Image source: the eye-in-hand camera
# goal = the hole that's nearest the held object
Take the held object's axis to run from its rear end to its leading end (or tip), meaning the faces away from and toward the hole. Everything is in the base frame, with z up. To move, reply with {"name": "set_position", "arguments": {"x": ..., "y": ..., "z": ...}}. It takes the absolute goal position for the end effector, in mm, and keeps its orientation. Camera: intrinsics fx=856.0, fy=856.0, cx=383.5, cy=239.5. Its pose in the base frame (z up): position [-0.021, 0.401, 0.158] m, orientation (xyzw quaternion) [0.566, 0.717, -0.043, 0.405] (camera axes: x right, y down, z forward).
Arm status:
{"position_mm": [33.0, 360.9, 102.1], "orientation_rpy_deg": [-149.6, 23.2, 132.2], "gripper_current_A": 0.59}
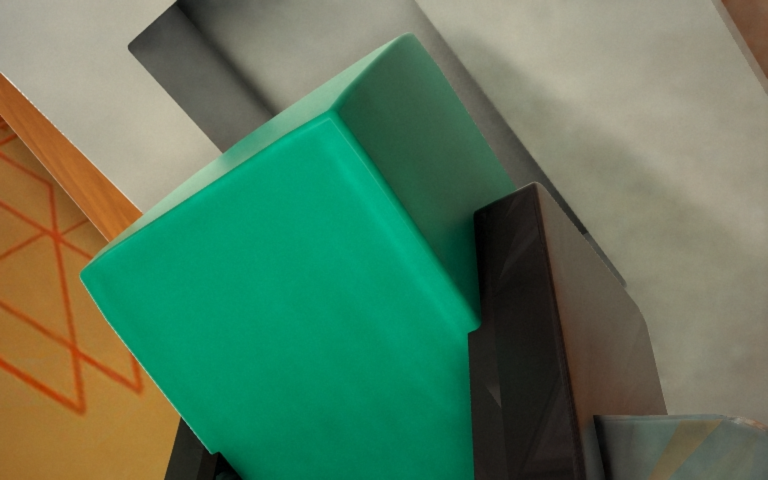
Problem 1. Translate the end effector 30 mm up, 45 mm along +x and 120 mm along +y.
{"name": "set_position", "arguments": {"x": 78.0, "y": 480.9, "z": 132.1}}
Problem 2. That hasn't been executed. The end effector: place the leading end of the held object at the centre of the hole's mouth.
{"name": "set_position", "arguments": {"x": 24.1, "y": 343.3, "z": 93.1}}
